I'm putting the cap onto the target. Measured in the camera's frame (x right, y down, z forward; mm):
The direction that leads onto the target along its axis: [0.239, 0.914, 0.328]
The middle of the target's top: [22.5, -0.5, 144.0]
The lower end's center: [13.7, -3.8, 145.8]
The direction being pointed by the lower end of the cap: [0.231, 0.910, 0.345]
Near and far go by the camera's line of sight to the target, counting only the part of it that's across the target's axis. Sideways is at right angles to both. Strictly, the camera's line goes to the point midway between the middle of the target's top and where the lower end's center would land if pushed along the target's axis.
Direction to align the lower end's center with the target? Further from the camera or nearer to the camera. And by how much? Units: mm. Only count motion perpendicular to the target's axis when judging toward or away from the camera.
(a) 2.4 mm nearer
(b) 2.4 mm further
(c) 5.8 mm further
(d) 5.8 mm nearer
a
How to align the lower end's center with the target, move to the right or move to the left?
right
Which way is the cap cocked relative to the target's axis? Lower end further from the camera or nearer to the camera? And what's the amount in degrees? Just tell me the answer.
1° further
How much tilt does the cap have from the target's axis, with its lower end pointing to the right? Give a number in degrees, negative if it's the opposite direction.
-1
